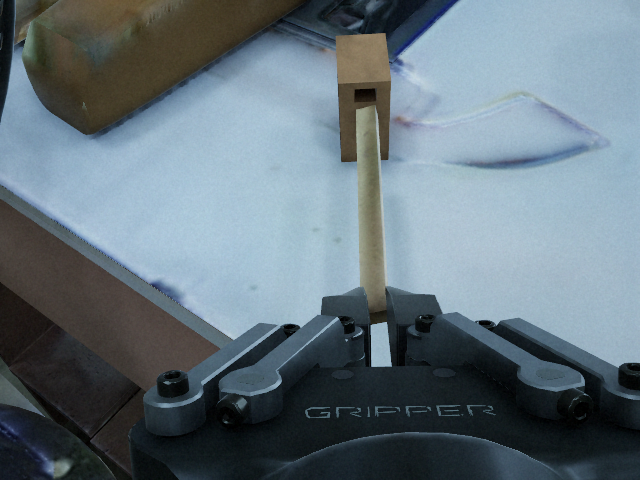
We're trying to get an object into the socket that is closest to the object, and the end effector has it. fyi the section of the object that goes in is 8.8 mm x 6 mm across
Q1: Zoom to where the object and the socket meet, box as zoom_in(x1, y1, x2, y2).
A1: zoom_in(310, 50, 430, 170)
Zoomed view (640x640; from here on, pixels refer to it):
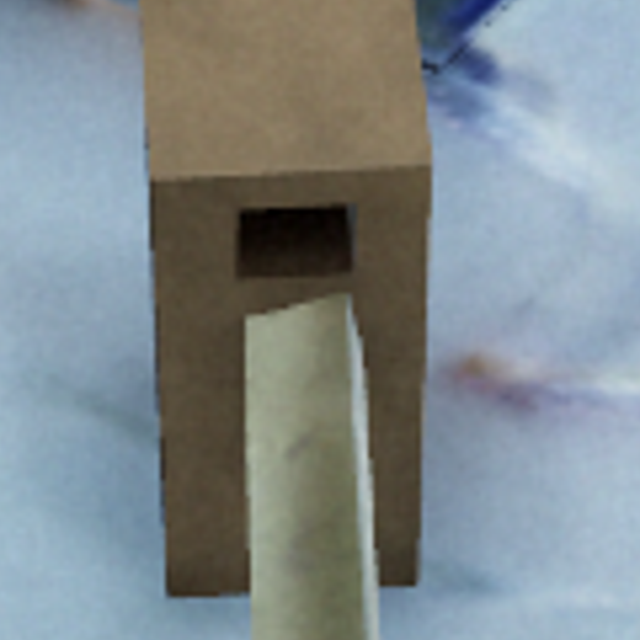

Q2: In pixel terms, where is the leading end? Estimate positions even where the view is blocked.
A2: [303, 334]

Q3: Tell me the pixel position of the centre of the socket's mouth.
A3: [296, 242]

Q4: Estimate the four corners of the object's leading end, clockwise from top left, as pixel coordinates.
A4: [242, 318], [346, 292], [364, 350], [261, 376]

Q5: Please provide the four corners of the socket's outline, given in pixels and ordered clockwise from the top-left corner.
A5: [235, 210], [357, 203], [356, 274], [236, 280]

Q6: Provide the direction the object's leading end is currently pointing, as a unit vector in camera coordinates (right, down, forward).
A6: [0.02, -0.72, 0.69]

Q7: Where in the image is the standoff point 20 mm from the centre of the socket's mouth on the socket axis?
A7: [310, 402]

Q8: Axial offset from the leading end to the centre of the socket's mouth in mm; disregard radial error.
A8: 14.4 mm

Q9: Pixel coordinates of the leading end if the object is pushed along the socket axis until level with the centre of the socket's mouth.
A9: [293, 220]

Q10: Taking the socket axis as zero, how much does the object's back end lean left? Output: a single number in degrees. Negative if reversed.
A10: 1

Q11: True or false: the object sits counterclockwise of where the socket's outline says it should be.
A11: True.

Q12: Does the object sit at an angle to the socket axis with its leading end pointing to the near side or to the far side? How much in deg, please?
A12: 5° to the far side

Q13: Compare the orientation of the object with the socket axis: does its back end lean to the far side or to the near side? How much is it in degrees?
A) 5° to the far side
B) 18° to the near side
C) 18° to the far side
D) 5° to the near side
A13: D

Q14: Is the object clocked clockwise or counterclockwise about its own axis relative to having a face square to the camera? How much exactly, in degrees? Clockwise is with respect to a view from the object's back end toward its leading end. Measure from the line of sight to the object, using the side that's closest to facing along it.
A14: 13° counterclockwise

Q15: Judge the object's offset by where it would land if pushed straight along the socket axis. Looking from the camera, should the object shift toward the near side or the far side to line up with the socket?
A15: Far side
